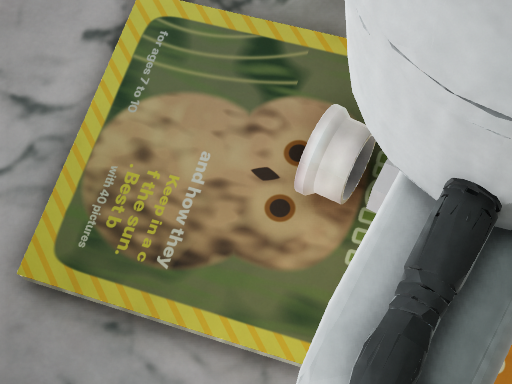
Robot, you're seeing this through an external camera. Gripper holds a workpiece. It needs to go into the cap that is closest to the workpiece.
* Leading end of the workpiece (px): (382, 178)
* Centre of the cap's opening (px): (359, 167)
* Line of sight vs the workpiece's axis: 82 degrees
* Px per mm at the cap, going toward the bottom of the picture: 2.9
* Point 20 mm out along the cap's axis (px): (411, 191)

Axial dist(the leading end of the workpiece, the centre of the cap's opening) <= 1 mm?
No
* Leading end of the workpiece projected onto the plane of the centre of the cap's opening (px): (352, 165)

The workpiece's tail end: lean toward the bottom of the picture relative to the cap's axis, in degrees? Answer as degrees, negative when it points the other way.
0

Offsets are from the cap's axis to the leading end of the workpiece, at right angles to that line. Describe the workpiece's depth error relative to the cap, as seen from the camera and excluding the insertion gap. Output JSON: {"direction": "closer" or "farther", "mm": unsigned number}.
{"direction": "closer", "mm": 13.7}

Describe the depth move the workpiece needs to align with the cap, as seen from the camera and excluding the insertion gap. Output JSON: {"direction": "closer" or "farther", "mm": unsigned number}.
{"direction": "farther", "mm": 13.7}
